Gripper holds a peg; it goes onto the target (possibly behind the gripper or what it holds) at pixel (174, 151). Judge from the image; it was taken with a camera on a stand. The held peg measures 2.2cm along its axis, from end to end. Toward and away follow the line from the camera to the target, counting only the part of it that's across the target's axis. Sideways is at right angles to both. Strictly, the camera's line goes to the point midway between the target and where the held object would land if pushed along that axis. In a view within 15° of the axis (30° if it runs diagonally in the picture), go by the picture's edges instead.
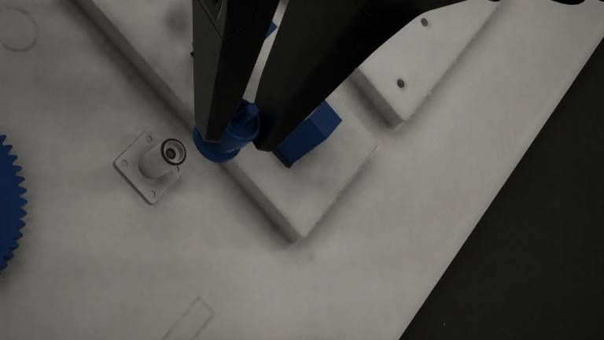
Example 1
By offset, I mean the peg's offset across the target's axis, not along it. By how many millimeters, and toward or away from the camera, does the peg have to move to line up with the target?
2.9 mm away from the camera.

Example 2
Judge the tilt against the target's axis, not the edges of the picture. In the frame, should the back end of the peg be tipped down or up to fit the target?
down

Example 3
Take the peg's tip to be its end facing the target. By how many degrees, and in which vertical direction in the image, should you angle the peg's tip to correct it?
4.6° up

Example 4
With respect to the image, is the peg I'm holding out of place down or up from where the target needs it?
down
